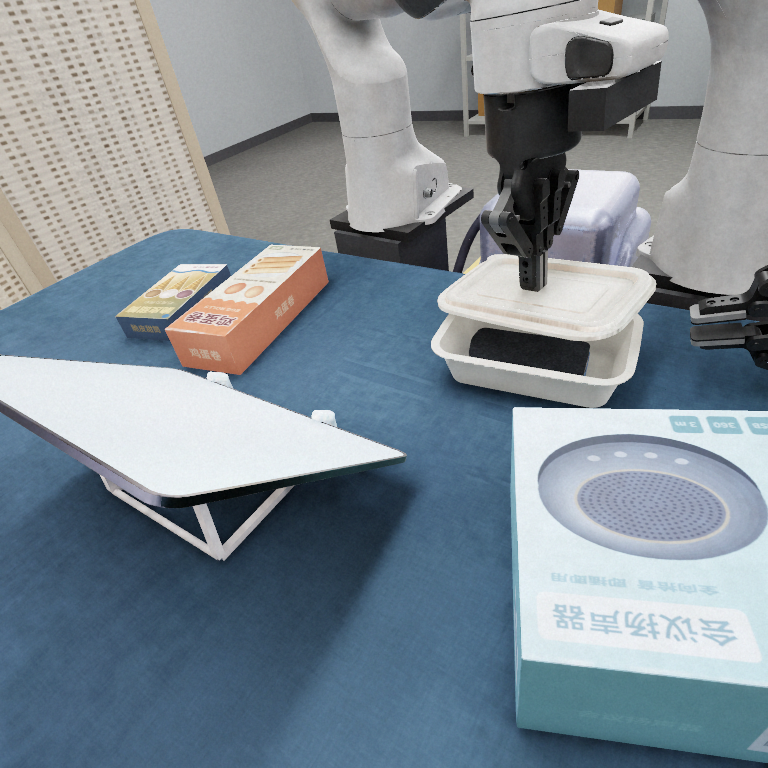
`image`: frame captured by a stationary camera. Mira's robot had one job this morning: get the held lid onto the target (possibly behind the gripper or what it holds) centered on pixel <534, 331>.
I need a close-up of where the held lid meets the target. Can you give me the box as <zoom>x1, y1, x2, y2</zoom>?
<zoom>370, 150, 740, 520</zoom>
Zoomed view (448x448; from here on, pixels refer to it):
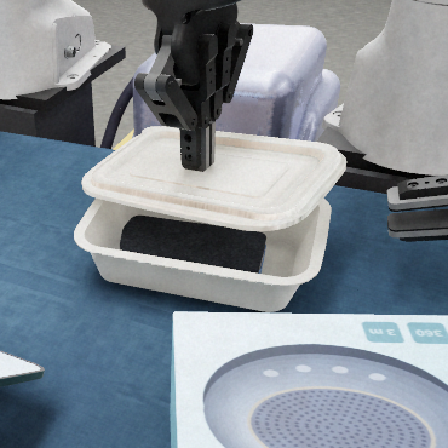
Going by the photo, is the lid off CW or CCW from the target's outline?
It's off 15° CW.
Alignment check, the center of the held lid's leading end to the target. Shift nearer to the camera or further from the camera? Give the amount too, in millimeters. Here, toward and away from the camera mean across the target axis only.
nearer, 29 mm
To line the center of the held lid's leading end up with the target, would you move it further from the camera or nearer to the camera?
nearer
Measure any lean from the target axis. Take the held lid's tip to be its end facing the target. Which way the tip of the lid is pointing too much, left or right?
It points too much to the right.
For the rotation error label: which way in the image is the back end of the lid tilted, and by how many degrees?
Left, 5°
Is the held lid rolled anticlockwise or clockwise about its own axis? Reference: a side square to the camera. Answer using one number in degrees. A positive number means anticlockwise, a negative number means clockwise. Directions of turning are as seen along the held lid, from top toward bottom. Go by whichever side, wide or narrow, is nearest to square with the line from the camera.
-30
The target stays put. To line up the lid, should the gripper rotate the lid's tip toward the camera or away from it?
Rotate the tip 2° away from the camera.
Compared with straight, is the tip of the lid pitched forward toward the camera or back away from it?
The tip is pitched forward toward the camera.
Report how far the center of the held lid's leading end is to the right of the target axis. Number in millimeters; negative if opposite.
+2
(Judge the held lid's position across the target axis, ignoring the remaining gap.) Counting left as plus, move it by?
2 mm
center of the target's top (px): (199, 220)
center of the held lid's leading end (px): (205, 173)
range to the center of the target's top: 50.5 cm
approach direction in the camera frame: [0.14, 0.77, 0.62]
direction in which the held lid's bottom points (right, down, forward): [0.21, 0.80, 0.57]
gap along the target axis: 25 mm
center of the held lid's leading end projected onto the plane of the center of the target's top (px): (203, 200)
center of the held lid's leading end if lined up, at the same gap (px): (201, 192)
